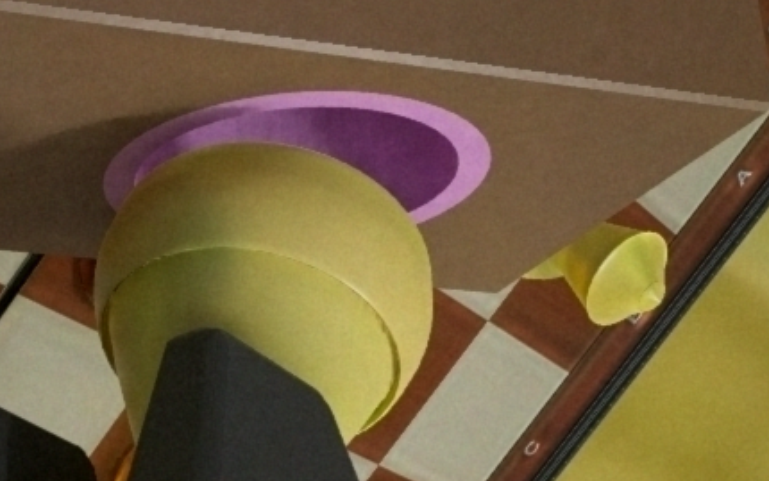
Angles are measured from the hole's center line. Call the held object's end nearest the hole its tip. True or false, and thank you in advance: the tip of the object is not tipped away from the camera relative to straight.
False

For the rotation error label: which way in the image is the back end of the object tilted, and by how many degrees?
Left, 12°

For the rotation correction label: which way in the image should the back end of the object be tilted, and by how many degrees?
Right, 12°

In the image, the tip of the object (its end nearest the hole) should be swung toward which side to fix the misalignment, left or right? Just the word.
left

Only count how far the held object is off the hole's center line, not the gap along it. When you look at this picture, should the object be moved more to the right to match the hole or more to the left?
right

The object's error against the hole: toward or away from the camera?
Toward

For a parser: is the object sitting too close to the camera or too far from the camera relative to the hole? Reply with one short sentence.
It is too close to the camera.
